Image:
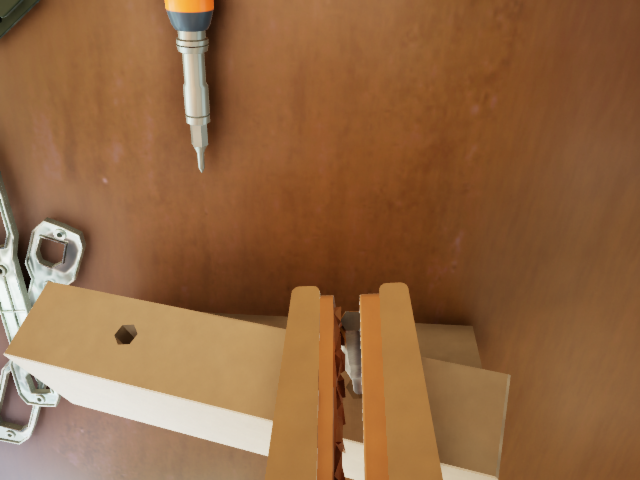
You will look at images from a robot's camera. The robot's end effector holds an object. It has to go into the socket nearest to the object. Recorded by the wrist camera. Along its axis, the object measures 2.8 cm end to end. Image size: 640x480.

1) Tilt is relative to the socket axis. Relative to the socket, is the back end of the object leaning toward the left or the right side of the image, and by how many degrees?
Toward the right side, 4 degrees

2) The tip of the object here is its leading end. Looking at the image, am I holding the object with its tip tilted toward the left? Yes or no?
Yes

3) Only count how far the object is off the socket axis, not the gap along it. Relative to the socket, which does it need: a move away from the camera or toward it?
away
